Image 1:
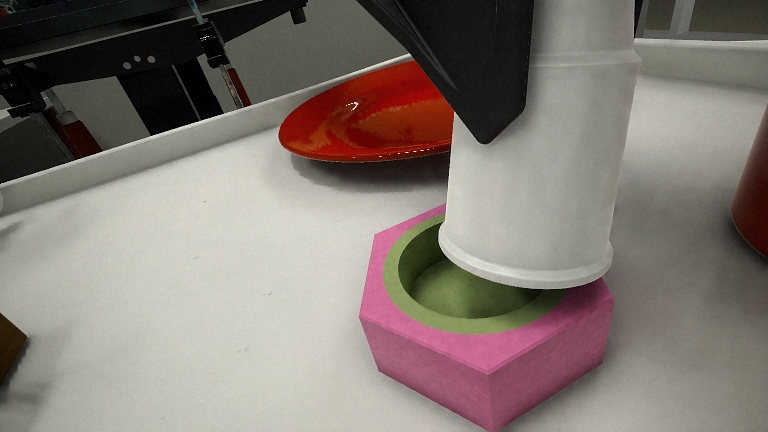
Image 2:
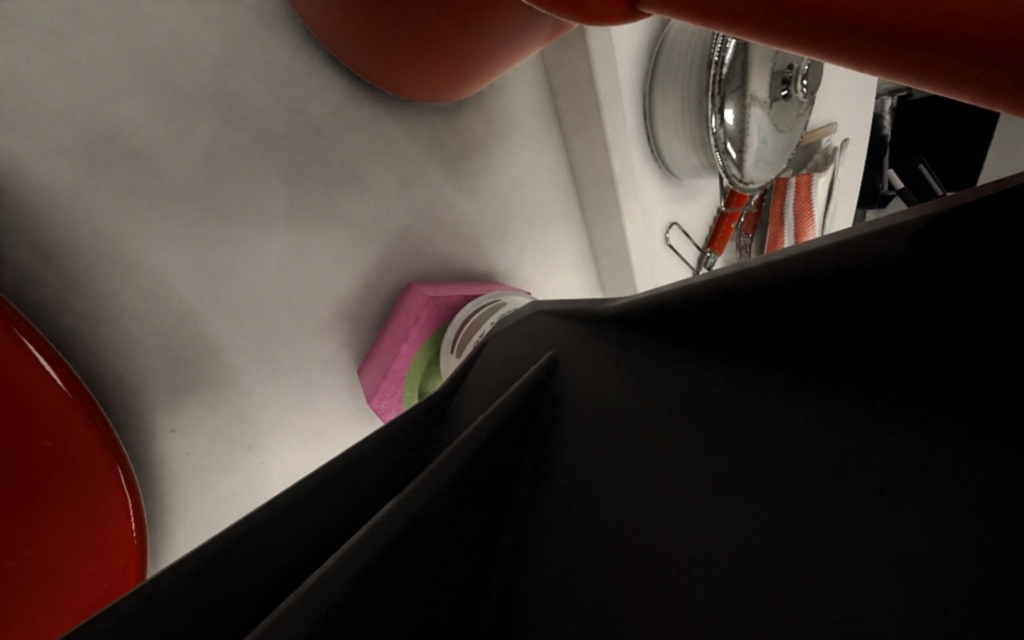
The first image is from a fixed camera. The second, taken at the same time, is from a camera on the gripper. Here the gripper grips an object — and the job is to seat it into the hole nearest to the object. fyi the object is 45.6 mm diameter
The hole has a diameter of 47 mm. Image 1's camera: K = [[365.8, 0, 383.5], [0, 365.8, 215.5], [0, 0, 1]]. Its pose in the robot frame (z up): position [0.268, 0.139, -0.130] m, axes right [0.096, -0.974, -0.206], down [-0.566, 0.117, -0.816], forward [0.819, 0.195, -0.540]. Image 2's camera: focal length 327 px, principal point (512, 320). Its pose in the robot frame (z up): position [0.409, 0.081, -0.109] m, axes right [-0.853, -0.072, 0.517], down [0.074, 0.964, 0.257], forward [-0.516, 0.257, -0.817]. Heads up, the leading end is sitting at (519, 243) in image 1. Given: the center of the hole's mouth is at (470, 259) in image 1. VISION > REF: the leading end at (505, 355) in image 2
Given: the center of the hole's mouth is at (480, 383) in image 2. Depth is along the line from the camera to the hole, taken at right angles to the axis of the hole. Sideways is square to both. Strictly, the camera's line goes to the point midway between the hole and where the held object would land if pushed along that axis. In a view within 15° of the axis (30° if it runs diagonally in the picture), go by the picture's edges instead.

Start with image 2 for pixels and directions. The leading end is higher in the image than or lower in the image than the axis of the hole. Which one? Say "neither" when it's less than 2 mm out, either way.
Higher

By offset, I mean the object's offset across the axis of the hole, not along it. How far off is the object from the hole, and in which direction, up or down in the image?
13 mm up

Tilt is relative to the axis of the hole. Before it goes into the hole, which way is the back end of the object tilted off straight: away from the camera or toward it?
The back end is tilted 14° toward the camera.

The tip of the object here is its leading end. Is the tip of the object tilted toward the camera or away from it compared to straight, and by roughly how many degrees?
Away from the camera, 14°
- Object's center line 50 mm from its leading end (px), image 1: (543, 51)
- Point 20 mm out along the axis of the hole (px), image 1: (465, 207)
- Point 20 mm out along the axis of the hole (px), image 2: (507, 408)
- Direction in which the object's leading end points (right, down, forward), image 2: [-0.35, -0.12, 0.93]
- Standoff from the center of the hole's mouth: 9 mm
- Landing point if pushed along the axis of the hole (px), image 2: (493, 347)
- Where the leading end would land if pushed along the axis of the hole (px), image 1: (519, 265)

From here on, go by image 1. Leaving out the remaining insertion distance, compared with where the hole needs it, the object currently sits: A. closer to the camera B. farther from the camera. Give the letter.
A

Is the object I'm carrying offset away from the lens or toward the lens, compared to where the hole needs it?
It's offset toward the lens.

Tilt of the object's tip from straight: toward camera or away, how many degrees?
Toward, 12°

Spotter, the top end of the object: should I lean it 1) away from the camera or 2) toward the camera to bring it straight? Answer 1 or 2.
2
